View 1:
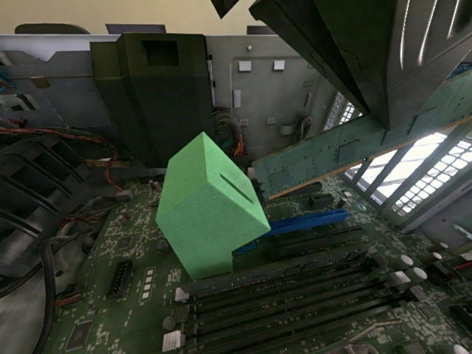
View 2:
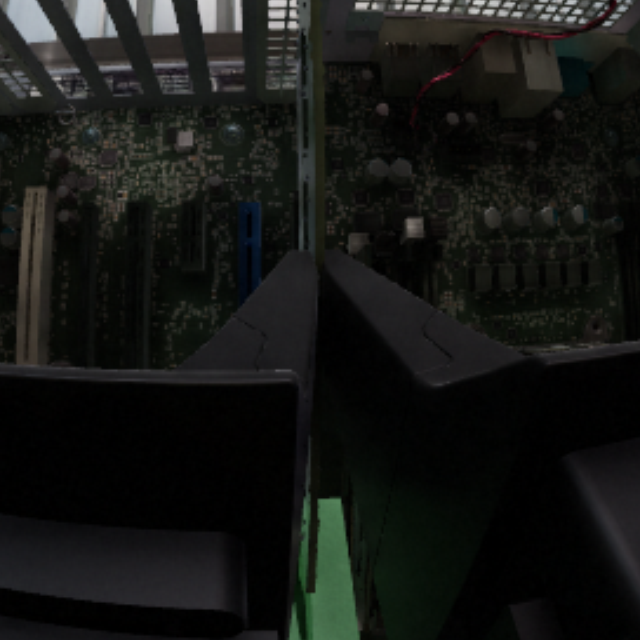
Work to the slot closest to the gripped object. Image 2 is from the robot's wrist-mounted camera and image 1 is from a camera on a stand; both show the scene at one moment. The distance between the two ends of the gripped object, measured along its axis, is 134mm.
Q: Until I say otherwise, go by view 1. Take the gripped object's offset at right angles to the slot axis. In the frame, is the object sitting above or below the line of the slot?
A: Below
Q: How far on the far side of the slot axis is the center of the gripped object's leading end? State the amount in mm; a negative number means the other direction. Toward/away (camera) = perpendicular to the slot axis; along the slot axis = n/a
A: 2.5
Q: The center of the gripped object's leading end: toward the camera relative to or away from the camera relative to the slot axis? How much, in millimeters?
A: 2.5 mm away
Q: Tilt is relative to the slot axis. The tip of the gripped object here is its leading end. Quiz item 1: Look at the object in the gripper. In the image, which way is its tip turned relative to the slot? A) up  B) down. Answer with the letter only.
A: A
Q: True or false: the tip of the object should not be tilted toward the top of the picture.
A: True
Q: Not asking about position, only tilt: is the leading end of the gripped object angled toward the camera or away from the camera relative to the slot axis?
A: Toward
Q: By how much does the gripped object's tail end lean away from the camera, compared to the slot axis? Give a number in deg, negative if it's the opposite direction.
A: 12
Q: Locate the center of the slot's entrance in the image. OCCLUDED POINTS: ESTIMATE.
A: (238, 190)
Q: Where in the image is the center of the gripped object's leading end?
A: (259, 184)
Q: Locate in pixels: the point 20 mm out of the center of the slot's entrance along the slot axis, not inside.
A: (270, 170)
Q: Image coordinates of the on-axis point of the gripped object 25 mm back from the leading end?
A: (303, 166)
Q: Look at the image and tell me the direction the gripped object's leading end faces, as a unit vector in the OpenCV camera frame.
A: [-0.92, 0.38, 0.07]
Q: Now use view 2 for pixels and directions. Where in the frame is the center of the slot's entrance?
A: (302, 586)
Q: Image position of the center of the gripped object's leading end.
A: (305, 551)
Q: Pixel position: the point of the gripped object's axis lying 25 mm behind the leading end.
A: (308, 465)
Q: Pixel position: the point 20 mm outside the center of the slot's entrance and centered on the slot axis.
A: (306, 542)
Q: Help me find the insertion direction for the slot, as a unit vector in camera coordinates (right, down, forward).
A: [0.02, 0.94, 0.35]
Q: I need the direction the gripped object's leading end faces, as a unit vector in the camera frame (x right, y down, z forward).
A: [0.02, 1.00, 0.08]
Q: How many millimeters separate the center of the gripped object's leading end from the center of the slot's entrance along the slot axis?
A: 10.6 mm
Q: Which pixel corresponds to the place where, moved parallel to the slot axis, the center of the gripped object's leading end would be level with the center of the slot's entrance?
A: (303, 573)
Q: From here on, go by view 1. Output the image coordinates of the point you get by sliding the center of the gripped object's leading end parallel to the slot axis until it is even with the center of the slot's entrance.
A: (243, 195)
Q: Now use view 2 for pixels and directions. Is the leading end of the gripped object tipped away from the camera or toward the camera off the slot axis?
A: Toward
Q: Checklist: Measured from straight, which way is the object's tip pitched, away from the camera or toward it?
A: The tip is pitched 16° toward the camera.
